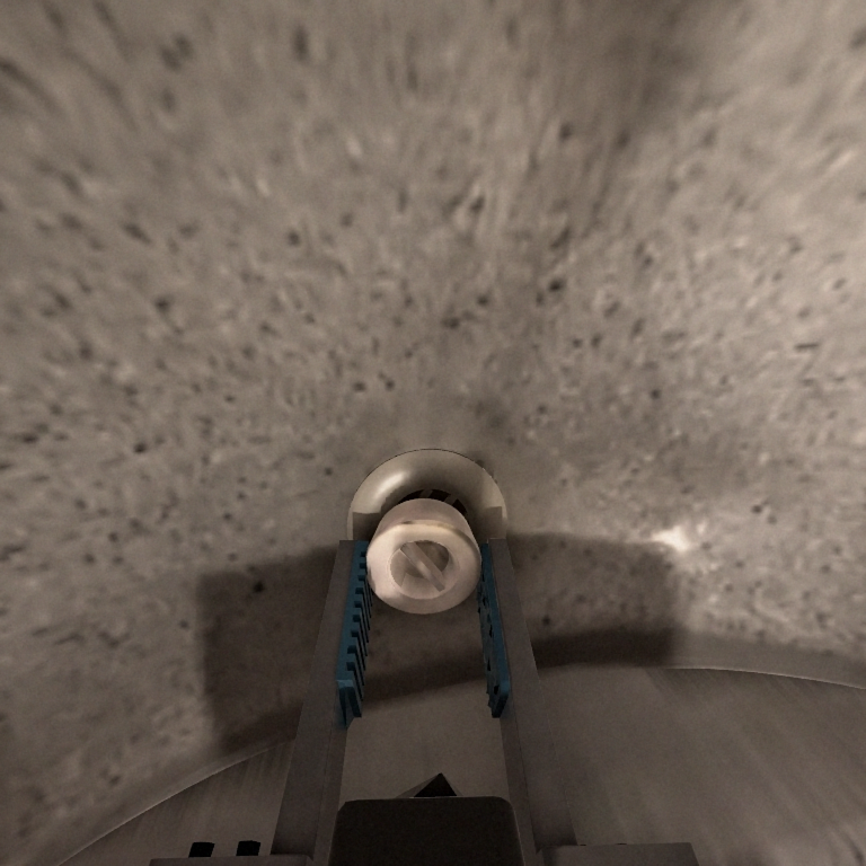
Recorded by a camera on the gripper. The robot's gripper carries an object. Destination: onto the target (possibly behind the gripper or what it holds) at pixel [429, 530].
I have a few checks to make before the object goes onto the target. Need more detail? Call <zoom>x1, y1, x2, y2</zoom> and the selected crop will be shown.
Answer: <zoom>220, 410, 490, 680</zoom>
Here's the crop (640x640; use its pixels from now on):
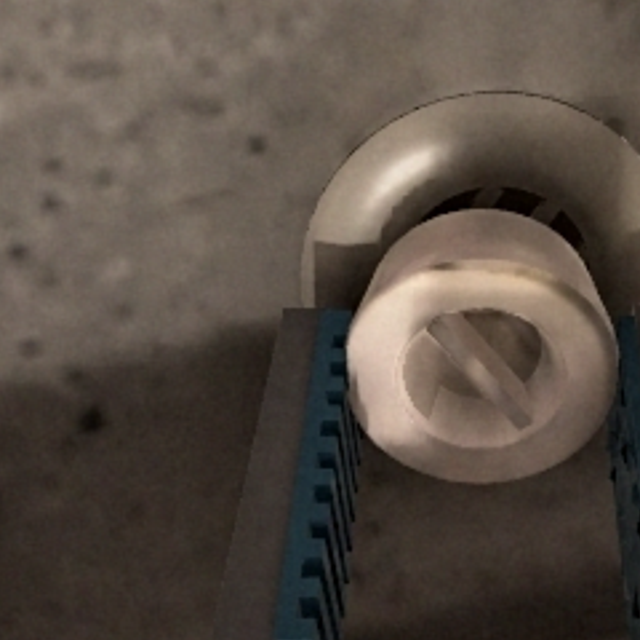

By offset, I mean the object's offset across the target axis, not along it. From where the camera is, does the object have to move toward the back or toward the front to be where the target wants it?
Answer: back

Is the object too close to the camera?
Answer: Yes.

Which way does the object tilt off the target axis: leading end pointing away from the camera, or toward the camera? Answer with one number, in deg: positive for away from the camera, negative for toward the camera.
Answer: -8.6

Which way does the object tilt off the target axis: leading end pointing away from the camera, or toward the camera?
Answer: toward

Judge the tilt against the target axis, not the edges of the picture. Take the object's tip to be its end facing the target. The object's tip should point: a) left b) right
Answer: a

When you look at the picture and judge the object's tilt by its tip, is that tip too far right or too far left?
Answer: The tip is too far right.

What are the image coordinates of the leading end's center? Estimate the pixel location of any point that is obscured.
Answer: (481, 303)

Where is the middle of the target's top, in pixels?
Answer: (494, 283)

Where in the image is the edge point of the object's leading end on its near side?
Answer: (461, 206)

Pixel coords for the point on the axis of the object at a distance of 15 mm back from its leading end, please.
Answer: (481, 373)

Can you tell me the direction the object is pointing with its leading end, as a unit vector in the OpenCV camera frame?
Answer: [-0.02, -0.36, 0.93]

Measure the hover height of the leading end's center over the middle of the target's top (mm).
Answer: 7 mm

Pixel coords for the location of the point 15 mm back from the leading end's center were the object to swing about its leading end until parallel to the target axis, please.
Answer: (490, 356)

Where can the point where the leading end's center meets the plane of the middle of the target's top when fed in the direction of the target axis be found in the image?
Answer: (478, 282)
